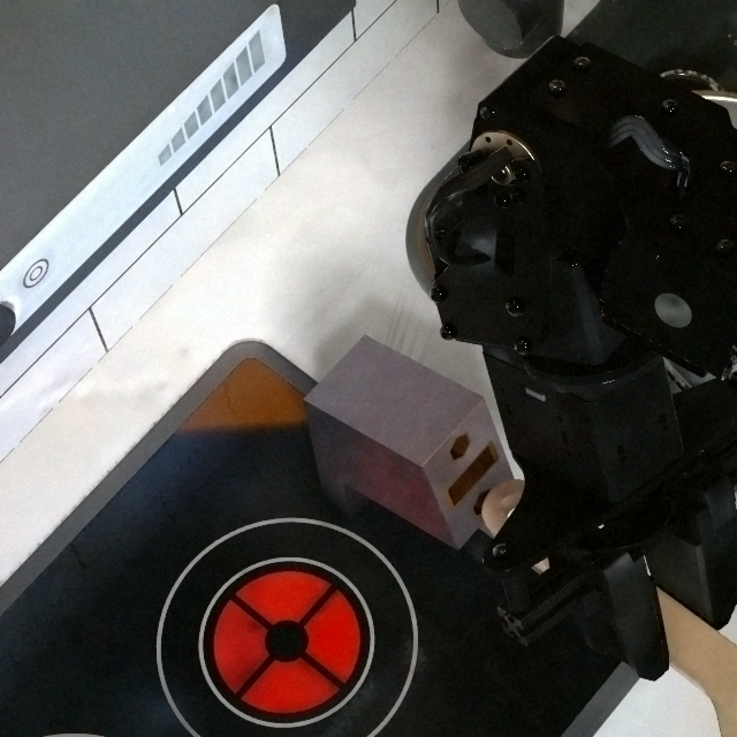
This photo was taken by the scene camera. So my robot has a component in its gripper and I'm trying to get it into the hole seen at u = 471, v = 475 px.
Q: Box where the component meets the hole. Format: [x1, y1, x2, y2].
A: [410, 420, 570, 580]
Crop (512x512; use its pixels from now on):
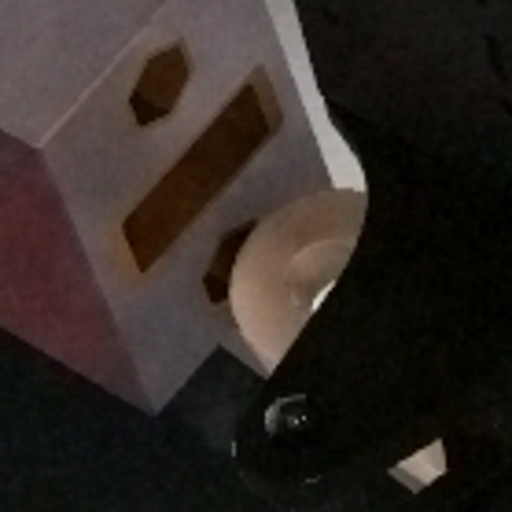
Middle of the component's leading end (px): (268, 242)
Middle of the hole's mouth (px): (196, 177)
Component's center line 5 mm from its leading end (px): (302, 268)
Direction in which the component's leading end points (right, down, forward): [-0.63, -0.47, 0.62]
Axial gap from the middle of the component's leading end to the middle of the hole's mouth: 0.63 cm
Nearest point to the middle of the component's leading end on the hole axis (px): (243, 204)
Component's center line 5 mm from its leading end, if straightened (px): (306, 264)
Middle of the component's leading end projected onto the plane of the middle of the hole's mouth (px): (221, 215)
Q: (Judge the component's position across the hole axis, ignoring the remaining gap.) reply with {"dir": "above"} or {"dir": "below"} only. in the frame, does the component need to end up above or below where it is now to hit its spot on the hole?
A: {"dir": "above"}
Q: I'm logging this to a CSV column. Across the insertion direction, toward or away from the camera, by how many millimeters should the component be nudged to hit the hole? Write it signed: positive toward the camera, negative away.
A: 7.6
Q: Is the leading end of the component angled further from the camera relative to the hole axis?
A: Yes
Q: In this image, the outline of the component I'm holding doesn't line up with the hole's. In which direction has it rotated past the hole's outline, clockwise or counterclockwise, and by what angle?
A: Counterclockwise, 8.3°.
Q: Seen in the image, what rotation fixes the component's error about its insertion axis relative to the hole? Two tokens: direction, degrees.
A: clockwise 8.3
